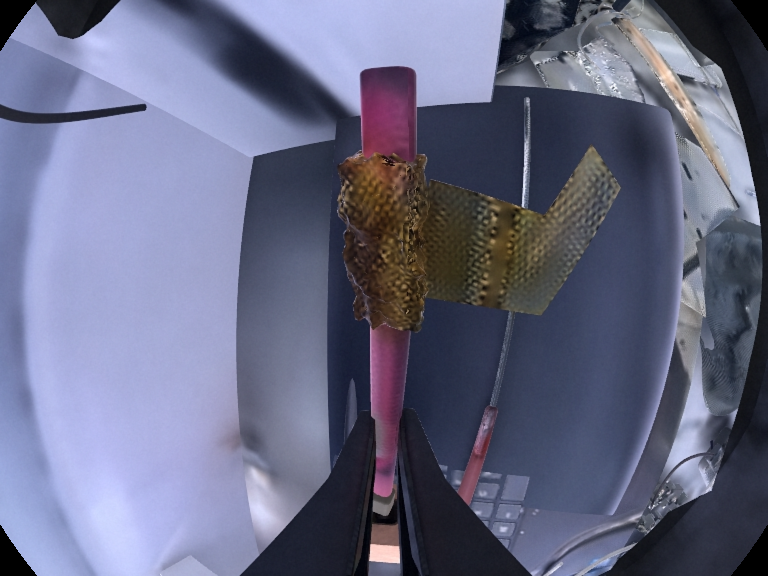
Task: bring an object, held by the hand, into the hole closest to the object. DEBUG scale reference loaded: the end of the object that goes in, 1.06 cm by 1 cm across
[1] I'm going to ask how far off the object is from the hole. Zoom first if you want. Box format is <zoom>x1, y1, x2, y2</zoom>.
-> <zoom>330, 460, 430, 560</zoom>
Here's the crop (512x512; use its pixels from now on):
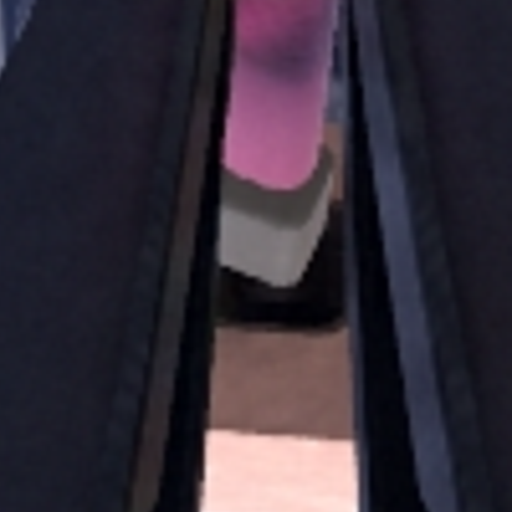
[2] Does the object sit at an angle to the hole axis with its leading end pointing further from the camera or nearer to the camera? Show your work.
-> Leading end at (267, 238)
50 mm back along its center line: (273, 61)
If it were straight, that would be at (241, 17)
The difference has a component of 45.2 px nearer to the camera
At about 10.46 px/mm, that's 45.2 / 10.46 = 4.3 mm
Its rear end leans asin(4.3 / 50) = 5° that way, so its leading end points further from the camera
Answer: Further
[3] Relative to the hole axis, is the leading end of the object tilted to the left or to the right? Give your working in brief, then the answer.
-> Leading end at (267, 238)
50 mm back along its center line: (273, 61)
If it were straight, that would be at (241, 17)
The difference has a component of 27.5 px to the right
At about 12.63 px/mm, that's 27.5 / 12.63 = 2.2 mm
Its rear end leans asin(2.2 / 50) = 3° that way, so its leading end points to the left
Answer: Left
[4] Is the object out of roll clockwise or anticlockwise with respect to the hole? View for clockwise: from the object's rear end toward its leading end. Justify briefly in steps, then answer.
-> Across its leading end, its midline runs from (222, 220) to (312, 255)
Matched to the hole, that would run from (218, 233) to (316, 242)
So it's rolled about 18° clockwise
Answer: Clockwise
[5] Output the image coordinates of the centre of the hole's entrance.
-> (275, 262)
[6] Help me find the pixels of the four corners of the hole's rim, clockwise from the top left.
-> (211, 196), (354, 206), (344, 329), (193, 317)
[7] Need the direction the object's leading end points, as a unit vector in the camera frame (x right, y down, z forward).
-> [-0.02, 0.84, 0.54]
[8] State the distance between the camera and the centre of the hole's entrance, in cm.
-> 18.7 cm
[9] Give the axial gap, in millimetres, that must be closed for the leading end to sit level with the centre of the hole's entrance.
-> 8.1 mm
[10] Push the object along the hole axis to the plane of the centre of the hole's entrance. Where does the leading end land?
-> (270, 263)
